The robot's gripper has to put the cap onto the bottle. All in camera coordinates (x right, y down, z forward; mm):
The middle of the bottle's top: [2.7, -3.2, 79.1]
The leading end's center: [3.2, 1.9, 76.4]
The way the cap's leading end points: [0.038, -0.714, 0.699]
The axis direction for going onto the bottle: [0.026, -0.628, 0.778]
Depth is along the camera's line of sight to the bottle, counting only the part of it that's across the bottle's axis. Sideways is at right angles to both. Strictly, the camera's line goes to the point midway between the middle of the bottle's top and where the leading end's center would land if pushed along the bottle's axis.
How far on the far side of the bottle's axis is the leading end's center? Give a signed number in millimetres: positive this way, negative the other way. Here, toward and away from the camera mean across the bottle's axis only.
2

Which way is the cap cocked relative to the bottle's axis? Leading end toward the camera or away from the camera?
Toward

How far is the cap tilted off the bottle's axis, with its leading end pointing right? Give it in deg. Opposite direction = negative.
1
